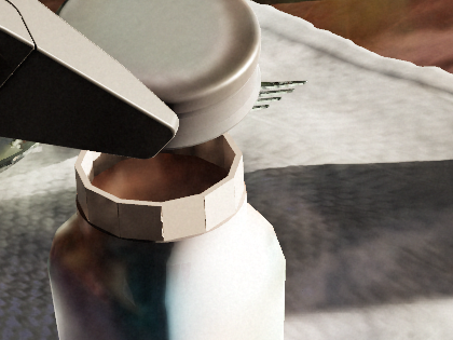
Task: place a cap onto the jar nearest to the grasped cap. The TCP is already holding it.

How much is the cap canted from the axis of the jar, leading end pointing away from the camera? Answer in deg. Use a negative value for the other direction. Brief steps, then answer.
If it were straight, the cap would be seen about 60° from end-on
It's seen about 49° from end-on
Its upper end leans 60 - 49 = 11° nearer to the camera, so its leading end points further from the camera
Final answer: 11

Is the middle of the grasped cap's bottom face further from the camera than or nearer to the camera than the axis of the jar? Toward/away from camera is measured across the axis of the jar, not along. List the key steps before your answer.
Leading end at (155, 80), jar at (158, 159)
Gap along the axis ≈ 30.7 mm
Pushed straight on, it lands at (163, 208)
Its miss has a component of 49.4 px nearer to the camera
Scale that way ≈ 2.59 px/mm
Offset = 49.4 / 2.59 = 19.1 mm
Final answer: nearer

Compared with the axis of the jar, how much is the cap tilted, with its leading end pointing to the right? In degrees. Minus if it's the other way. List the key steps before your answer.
Leading end at (155, 80)
10 mm back along its center line: (154, 41)
If it were straight, that would be at (152, 36)
The difference has a component of 2.3 px to the right
At about 5.09 px/mm, that's 2.3 / 5.09 = 0.5 mm
Its upper end leans asin(0.5 / 10) = 3° that way, so its leading end points to the left
Final answer: -3
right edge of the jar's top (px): (242, 153)
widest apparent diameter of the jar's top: 165 px
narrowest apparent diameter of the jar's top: 88 px
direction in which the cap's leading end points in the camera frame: [0.02, 0.77, 0.64]
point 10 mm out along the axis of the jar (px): (155, 119)
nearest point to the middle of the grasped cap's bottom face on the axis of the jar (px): (149, 34)
